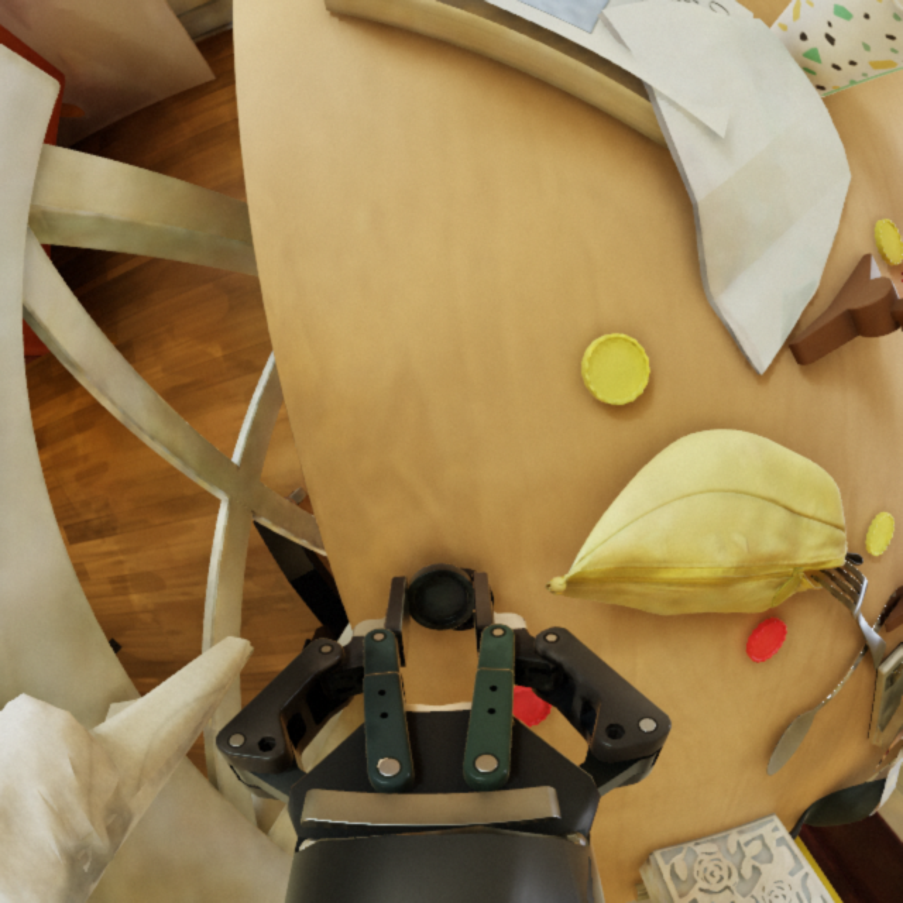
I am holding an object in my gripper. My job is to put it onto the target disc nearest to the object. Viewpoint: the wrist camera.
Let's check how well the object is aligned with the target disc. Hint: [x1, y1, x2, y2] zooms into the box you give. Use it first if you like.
[350, 480, 540, 670]
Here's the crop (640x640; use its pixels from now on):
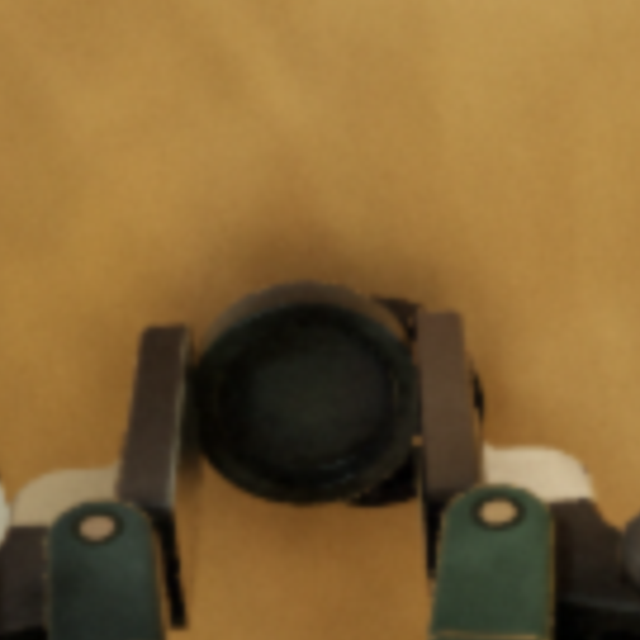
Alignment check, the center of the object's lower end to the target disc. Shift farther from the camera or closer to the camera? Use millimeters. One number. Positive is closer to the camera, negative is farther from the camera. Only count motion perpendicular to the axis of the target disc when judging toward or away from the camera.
-8
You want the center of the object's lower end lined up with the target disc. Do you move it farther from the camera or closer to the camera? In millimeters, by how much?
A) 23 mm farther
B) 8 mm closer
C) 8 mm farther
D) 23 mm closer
C
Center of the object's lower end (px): (305, 382)
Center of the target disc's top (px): (373, 416)
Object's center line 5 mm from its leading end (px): (306, 400)
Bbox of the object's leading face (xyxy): [189, 280, 420, 478]
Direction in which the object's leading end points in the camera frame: [-0.05, -0.19, 0.98]
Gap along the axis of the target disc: 3 mm
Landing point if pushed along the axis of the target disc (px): (304, 372)
